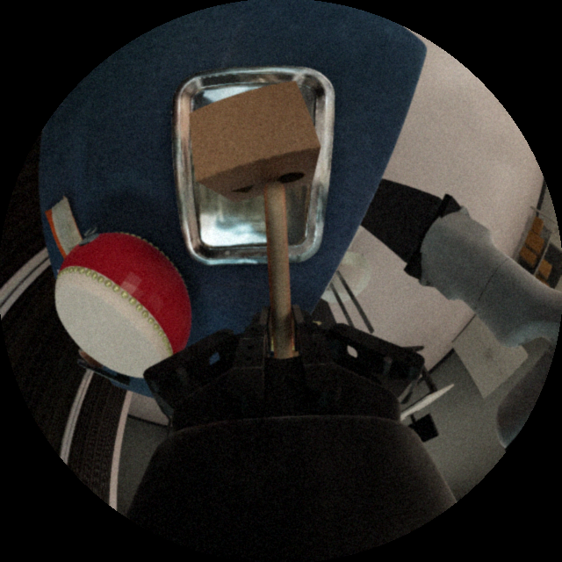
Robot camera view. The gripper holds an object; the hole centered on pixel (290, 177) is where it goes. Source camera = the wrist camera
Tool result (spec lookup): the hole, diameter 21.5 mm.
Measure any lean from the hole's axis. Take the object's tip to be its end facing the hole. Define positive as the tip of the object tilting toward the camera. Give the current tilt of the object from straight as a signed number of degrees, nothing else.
-2.2
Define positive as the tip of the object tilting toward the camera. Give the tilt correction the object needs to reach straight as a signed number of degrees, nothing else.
2.2
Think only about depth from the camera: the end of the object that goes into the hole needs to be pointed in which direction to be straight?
Toward the camera
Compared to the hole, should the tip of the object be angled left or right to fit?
Left.
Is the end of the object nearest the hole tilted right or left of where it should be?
right
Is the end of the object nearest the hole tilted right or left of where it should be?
right
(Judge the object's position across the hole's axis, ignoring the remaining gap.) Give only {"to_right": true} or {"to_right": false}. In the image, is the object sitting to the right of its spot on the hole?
{"to_right": false}
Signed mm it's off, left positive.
12.8 mm
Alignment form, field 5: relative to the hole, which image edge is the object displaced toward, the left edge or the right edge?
Left edge
